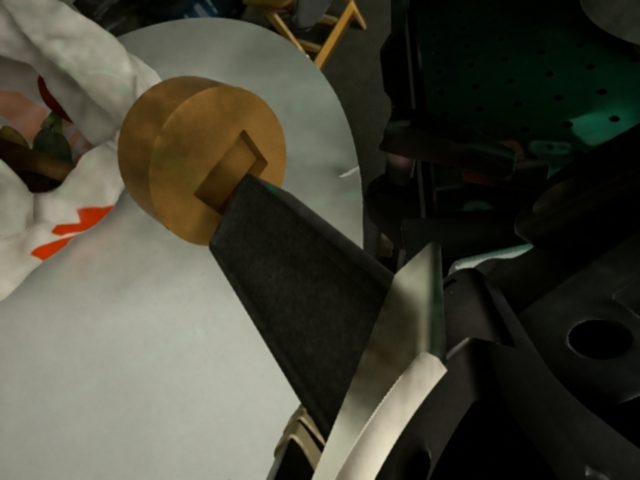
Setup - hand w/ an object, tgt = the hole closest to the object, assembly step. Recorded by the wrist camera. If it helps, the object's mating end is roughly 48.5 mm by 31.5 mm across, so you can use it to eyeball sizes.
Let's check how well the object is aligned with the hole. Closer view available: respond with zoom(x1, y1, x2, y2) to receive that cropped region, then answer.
zoom(50, 40, 440, 430)
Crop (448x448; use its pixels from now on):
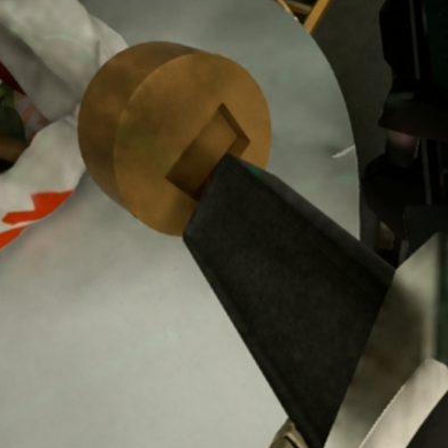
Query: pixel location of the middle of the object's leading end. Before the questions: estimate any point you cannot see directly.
[228, 203]
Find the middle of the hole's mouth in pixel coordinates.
[212, 157]
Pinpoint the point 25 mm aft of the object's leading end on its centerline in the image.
[251, 228]
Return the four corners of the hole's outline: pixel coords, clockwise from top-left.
[222, 101], [251, 141], [203, 206], [163, 177]
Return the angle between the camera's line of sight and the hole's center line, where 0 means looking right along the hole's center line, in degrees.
43.6
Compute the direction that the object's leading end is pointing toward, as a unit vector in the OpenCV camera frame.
[-0.61, -0.53, 0.59]
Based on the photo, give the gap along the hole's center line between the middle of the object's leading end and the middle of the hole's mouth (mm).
31
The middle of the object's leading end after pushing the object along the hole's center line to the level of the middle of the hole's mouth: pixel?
[190, 181]
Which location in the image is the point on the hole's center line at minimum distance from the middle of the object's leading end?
[251, 177]
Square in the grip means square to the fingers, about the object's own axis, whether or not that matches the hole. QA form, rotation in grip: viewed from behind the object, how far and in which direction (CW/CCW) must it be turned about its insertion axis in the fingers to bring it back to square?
8.2° CW
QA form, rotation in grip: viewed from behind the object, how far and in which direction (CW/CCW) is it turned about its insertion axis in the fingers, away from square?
8.2° CCW
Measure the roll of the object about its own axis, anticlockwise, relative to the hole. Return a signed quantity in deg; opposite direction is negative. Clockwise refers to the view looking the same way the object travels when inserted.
19.2
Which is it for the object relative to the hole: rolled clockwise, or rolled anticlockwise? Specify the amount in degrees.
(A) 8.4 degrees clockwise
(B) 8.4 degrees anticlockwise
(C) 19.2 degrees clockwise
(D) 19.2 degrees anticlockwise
D
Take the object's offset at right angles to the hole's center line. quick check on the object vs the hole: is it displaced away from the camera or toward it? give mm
toward the camera, 6 mm
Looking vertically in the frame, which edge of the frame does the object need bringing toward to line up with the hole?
The top edge
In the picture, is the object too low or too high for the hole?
It's too low in the picture.
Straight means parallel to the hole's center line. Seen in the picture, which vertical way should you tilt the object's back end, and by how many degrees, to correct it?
Up, 10.1°
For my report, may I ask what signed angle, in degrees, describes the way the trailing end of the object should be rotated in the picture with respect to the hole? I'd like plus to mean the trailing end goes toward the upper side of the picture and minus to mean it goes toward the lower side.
+10.1°
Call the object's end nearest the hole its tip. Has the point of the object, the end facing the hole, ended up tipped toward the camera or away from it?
Away from it
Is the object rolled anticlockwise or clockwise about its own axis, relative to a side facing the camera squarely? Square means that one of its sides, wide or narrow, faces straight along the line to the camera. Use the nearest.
Anticlockwise
